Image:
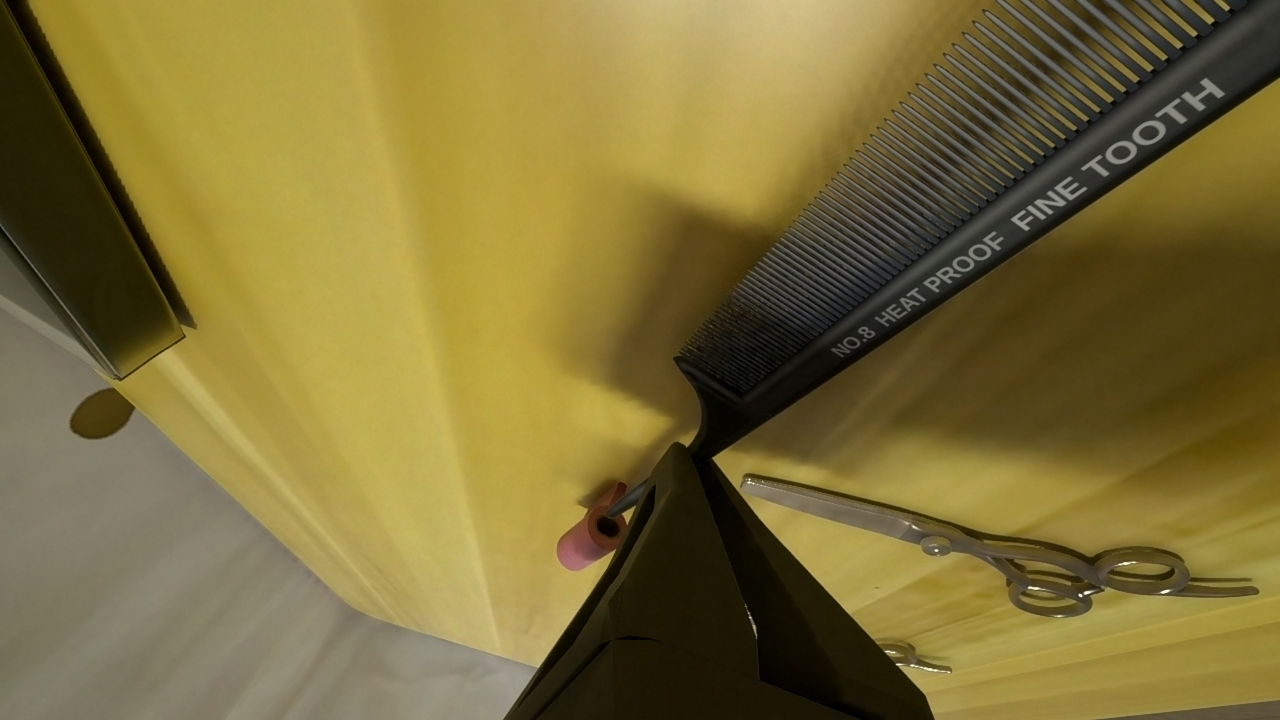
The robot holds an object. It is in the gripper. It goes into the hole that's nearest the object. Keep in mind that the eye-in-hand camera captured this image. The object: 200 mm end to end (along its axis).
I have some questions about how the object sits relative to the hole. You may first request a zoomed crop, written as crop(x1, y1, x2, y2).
crop(550, 460, 650, 560)
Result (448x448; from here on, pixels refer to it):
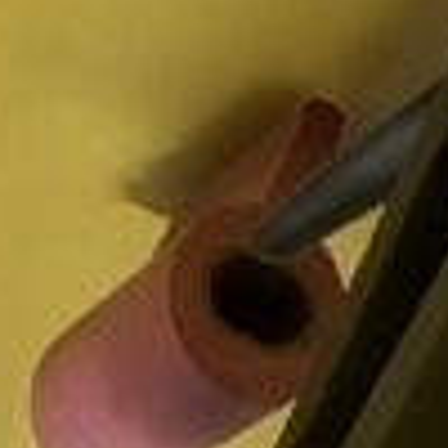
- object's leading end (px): (267, 247)
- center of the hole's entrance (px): (259, 300)
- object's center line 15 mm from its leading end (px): (333, 203)
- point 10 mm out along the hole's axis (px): (306, 266)
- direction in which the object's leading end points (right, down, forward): [-0.42, 0.50, 0.76]
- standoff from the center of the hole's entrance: 5.8 mm
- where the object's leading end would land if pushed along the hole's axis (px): (241, 267)
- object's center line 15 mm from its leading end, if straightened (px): (341, 192)
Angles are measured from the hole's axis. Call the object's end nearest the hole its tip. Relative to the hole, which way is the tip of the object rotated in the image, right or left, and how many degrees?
Right, 3 degrees
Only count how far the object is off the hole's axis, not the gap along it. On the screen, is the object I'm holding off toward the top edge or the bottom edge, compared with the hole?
top
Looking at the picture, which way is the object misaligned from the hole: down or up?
Up
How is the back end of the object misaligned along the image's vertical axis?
Tilted down
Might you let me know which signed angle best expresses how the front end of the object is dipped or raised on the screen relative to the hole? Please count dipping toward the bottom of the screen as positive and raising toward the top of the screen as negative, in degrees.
-4°
